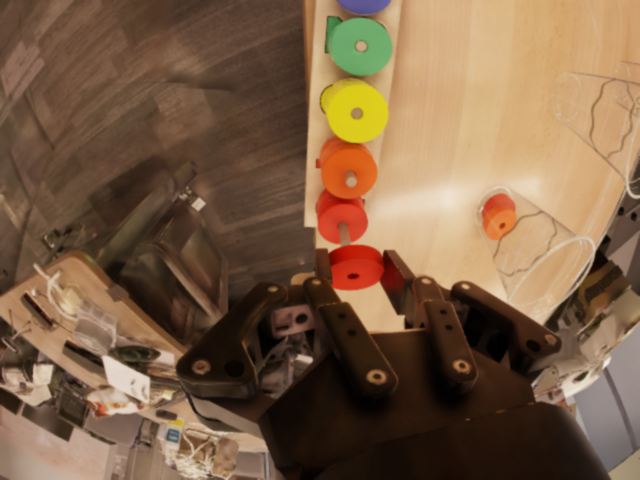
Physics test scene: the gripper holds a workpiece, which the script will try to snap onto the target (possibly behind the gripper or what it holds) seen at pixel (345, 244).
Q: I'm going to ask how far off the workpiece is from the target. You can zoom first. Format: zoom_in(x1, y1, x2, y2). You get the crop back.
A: zoom_in(300, 190, 400, 290)
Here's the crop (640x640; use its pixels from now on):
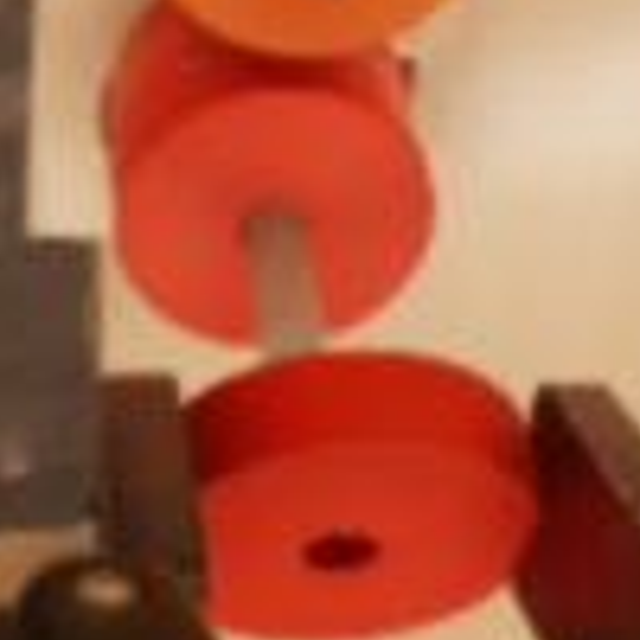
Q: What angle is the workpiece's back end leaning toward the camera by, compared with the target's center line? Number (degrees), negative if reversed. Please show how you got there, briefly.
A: If it were straight, the workpiece would be seen about 44° from end-on
It's seen about 58° from end-on
Its back end leans 58 - 44 = 14° away from the camera, so its leading end points toward the camera
Final answer: -14
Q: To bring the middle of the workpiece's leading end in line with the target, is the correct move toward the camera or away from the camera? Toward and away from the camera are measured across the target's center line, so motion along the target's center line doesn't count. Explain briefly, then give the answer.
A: Leading end at (336, 461), target at (293, 348)
Gap along the axis ≈ 20.6 mm
Pushed straight on, it lands at (310, 324)
Its miss has a component of 20.8 px toward the camera
Scale that way ≈ 7.35 px/mm
Offset = 20.8 / 7.35 = 2.8 mm
Final answer: away
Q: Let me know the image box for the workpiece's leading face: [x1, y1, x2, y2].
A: [142, 346, 526, 557]
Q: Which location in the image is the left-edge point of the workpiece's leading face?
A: (144, 485)
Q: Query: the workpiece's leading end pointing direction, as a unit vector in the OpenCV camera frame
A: [-0.03, -0.79, 0.61]
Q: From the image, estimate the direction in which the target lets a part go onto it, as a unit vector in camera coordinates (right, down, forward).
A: [-0.04, -0.63, 0.78]
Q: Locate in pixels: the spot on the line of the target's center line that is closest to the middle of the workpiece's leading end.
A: (316, 486)
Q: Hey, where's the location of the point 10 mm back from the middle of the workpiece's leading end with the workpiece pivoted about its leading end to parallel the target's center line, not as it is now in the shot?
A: (349, 537)
